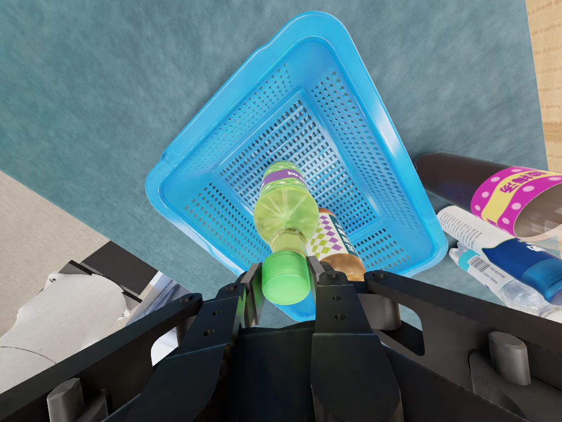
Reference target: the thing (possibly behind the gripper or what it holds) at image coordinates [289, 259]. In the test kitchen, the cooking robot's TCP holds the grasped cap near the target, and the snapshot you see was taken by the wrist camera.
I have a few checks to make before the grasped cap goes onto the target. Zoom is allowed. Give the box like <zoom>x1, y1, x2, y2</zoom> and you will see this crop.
<zoom>220, 220, 320, 320</zoom>
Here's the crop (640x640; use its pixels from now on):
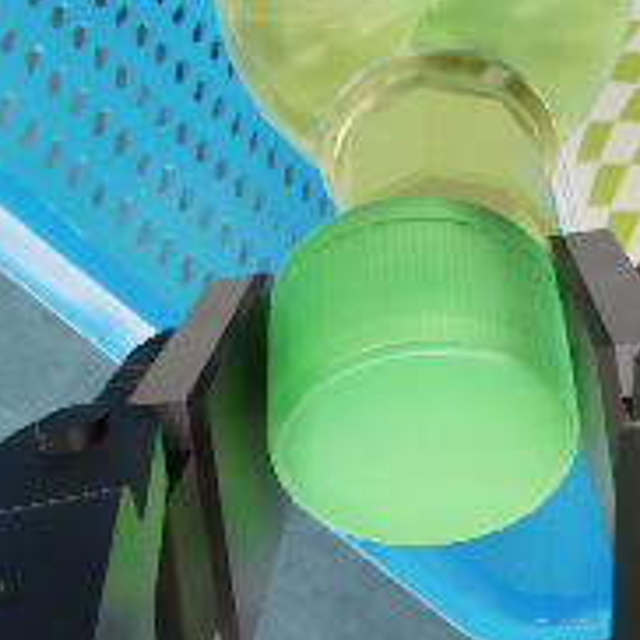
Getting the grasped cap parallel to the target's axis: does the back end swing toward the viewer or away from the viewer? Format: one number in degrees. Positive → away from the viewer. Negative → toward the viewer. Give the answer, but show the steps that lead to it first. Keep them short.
If it were straight, the grasped cap would be seen about 45° from end-on
It's seen about 46° from end-on
Its back end leans 46 - 45 = 1° away from the viewer, so its leading end points toward the viewer
=> -1
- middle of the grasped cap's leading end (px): (415, 305)
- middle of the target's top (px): (447, 255)
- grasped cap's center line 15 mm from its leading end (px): (422, 423)
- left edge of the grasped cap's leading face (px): (271, 315)
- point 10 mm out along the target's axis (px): (452, 322)
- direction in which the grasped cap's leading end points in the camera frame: [-0.03, -0.47, 0.88]
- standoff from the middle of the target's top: 6.6 mm
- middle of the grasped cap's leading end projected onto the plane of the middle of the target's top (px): (413, 262)
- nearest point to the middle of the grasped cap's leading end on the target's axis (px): (450, 298)
